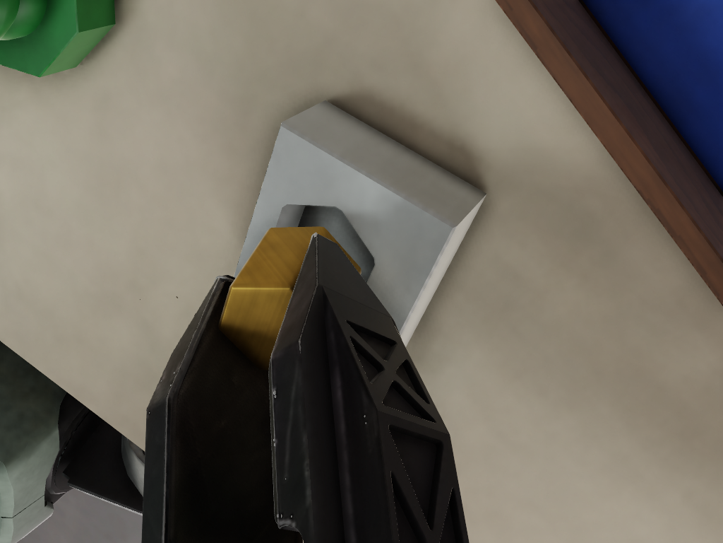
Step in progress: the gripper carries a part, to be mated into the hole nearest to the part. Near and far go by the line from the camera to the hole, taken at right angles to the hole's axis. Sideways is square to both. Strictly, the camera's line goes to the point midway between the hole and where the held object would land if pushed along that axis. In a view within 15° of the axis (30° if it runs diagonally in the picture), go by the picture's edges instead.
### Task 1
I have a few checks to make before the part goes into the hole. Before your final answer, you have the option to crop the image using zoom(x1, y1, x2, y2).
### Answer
zoom(190, 130, 420, 360)
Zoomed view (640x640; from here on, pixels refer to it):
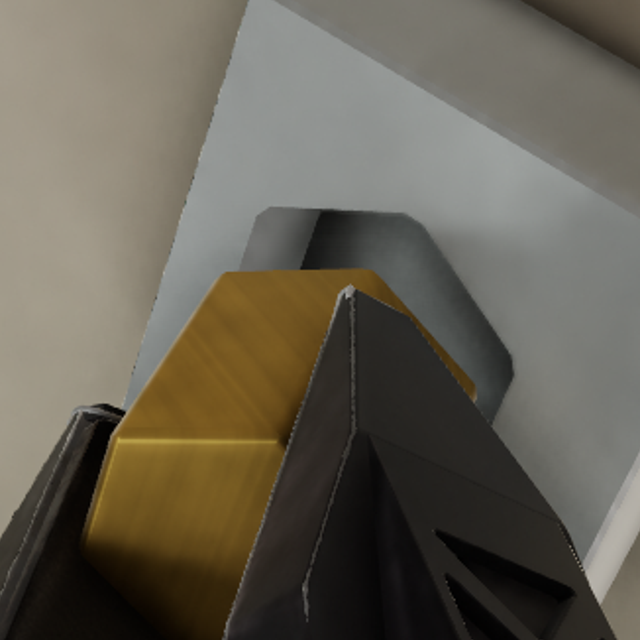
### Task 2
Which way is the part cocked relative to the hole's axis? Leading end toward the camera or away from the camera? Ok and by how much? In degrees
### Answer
away, 2°
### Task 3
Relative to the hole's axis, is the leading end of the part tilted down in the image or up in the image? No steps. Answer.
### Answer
up
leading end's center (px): (329, 384)
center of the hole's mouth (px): (360, 352)
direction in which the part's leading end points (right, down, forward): [0.26, -0.57, 0.78]
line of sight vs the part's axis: 40°
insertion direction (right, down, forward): [0.45, -0.42, 0.79]
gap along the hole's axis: 4.8 mm
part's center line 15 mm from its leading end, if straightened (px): (215, 479)
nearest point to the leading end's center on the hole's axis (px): (327, 380)
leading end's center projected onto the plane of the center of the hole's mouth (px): (362, 356)
